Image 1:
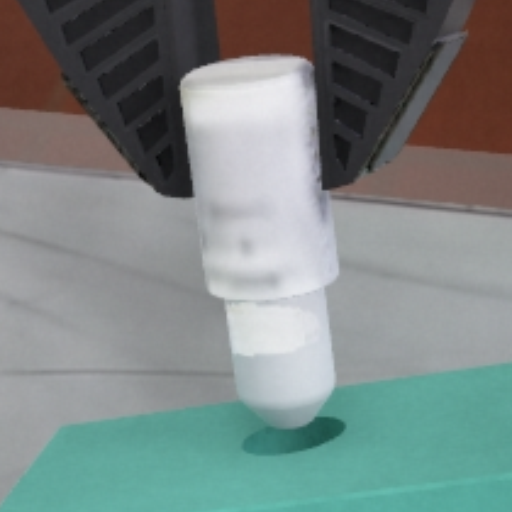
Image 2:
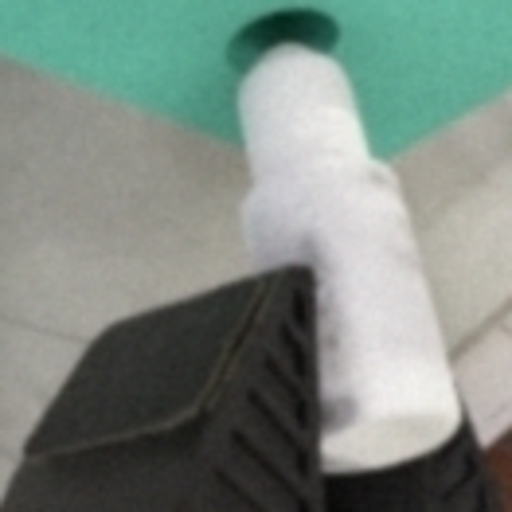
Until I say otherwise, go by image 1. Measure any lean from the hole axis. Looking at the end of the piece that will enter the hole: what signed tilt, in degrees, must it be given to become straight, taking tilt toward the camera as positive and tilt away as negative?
3°
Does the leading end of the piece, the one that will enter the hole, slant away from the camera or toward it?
away
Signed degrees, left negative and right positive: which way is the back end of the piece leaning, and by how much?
+5°
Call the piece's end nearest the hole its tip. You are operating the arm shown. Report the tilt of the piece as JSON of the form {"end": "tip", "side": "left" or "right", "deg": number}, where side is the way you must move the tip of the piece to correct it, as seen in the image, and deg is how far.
{"end": "tip", "side": "right", "deg": 5}
